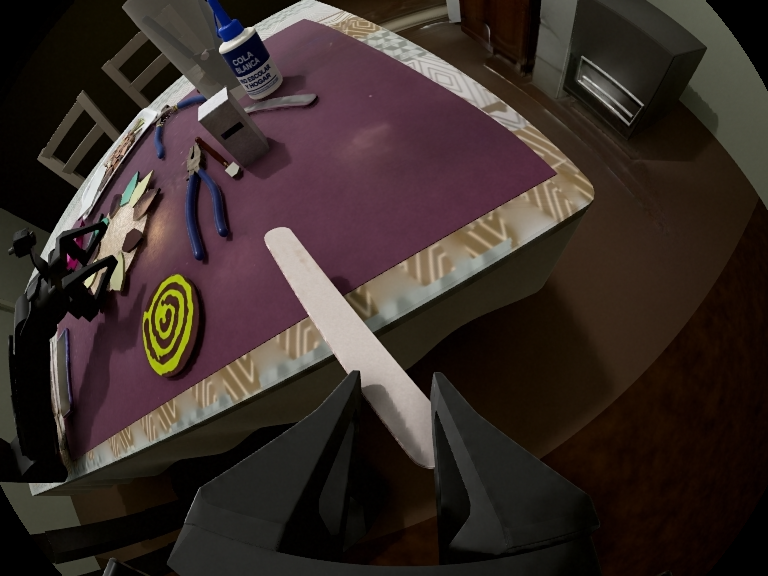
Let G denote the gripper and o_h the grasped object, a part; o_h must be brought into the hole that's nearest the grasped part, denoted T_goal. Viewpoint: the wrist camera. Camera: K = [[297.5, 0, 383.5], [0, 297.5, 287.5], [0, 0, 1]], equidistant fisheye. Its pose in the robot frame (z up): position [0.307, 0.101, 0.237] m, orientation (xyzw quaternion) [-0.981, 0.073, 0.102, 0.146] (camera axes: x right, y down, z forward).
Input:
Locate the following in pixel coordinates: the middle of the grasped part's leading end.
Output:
[274, 230]

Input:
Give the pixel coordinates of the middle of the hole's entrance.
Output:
[232, 130]

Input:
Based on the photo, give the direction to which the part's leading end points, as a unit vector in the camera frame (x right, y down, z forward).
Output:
[-0.56, -0.58, 0.59]

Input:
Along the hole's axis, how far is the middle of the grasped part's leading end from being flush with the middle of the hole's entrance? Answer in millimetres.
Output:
156.3 mm

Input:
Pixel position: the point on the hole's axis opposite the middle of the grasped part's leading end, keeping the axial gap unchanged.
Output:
[257, 241]

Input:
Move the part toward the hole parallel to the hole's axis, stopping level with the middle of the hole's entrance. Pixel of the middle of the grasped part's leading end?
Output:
[244, 123]

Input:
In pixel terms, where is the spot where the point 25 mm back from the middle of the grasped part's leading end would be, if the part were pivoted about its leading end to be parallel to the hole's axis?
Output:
[283, 258]

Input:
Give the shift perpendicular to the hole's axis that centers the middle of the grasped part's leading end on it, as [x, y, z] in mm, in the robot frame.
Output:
[-14.1, -5.0, 0.7]

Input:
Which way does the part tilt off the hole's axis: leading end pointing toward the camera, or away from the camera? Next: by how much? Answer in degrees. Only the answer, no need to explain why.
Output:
20° away

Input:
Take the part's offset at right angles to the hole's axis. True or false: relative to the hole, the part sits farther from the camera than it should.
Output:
False

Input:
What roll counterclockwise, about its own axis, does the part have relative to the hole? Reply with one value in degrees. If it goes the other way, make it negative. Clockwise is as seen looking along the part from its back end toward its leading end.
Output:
-27

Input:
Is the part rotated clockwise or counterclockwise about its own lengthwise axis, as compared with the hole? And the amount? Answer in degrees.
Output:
27° clockwise

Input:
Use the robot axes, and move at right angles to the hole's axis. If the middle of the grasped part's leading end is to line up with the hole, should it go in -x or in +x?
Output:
-x

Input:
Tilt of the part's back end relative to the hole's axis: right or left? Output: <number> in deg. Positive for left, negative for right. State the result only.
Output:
-7

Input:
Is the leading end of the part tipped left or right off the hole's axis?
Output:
Left
